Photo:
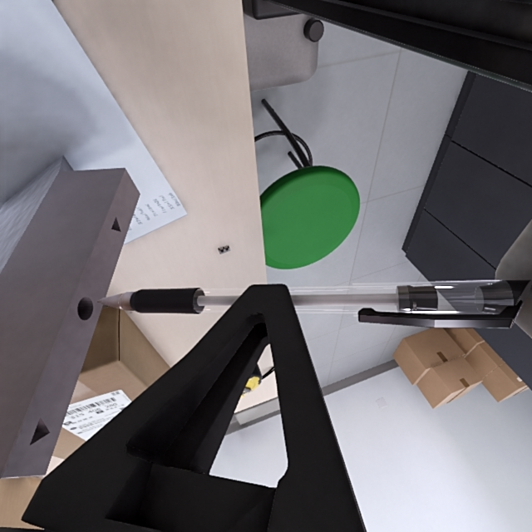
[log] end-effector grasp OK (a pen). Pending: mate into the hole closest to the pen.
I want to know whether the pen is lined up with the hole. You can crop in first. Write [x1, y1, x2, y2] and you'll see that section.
[30, 220, 170, 360]
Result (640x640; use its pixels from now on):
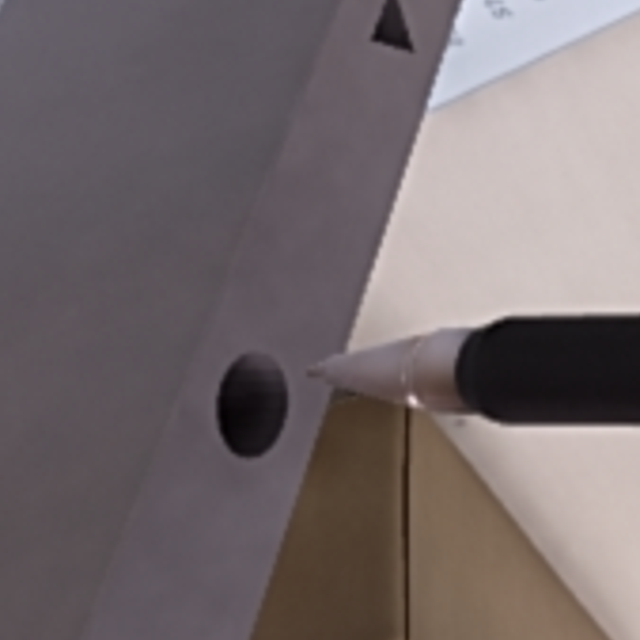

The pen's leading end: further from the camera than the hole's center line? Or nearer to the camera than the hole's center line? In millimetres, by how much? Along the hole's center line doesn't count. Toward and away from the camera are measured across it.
7 mm nearer

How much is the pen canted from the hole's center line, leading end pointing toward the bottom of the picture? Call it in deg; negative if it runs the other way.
-1

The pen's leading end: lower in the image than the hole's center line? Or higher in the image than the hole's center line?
higher

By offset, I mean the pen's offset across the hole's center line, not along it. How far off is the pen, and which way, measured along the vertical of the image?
3 mm toward the top

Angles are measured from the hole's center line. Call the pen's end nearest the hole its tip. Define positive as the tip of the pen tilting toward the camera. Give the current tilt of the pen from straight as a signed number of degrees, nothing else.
-14

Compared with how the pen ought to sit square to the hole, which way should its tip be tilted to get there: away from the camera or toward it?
Toward it

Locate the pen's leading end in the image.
(309, 371)

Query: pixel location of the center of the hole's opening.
(253, 404)

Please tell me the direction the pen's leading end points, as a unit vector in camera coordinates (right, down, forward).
[-0.95, 0.04, 0.31]

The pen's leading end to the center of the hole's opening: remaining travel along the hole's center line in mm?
11 mm

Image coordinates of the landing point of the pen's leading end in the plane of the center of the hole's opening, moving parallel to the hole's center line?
(207, 374)
